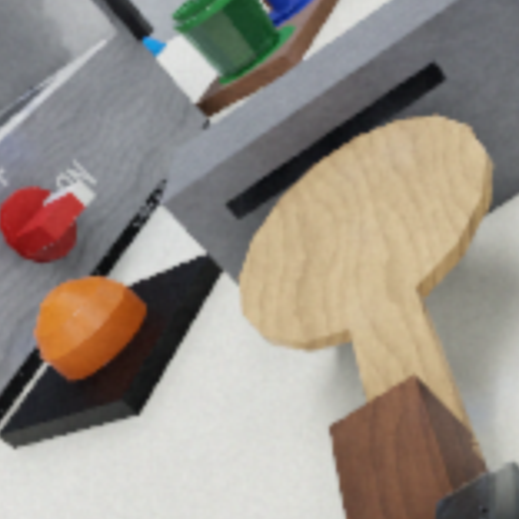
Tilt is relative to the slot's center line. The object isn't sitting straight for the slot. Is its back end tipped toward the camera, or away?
Away
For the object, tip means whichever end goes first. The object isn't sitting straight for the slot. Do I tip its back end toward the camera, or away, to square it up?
Toward
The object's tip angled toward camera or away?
toward
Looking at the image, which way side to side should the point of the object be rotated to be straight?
Right
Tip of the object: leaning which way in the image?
Left
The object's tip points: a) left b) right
a
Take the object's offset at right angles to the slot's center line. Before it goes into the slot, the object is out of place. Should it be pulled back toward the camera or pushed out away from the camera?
Pulled back
